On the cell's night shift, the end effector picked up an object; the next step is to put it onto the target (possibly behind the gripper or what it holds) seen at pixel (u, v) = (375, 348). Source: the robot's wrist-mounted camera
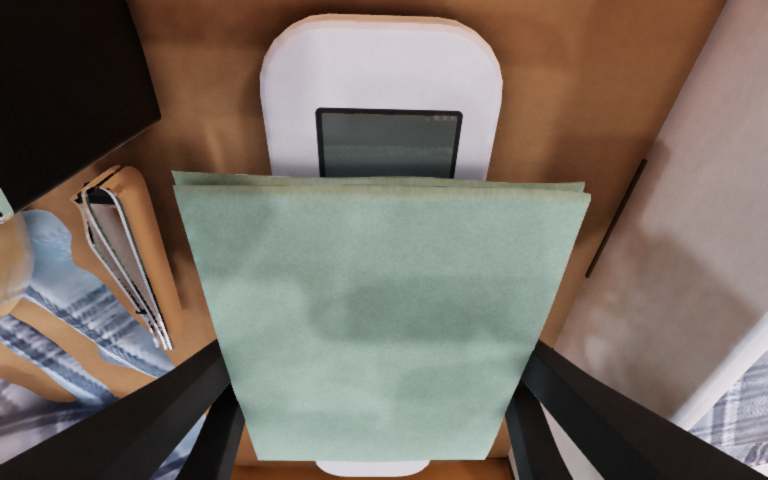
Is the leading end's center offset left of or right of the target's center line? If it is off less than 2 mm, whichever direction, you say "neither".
neither
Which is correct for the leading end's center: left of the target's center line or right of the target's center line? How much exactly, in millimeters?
right, 1 mm
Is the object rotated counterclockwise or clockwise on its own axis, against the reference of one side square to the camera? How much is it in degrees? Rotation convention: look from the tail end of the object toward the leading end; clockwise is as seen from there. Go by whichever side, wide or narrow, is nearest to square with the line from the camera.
clockwise, 1°
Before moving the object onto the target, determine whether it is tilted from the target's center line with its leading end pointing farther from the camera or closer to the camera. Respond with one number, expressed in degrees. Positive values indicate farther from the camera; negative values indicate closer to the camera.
-1
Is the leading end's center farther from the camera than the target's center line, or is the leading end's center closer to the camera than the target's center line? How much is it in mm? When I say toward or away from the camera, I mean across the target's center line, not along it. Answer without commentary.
closer, 3 mm
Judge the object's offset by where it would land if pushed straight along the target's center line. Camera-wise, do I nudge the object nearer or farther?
farther
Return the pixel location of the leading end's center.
[377, 345]
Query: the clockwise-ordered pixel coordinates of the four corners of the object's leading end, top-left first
[179, 167], [580, 177], [482, 441], [263, 440]
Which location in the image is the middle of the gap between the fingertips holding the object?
[377, 336]
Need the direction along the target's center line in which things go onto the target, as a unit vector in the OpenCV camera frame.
[-0.01, -0.58, 0.82]
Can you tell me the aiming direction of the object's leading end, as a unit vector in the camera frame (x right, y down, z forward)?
[-0.01, -0.60, 0.80]
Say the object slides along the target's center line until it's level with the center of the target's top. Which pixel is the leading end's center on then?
[377, 341]
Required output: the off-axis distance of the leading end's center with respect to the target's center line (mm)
3 mm
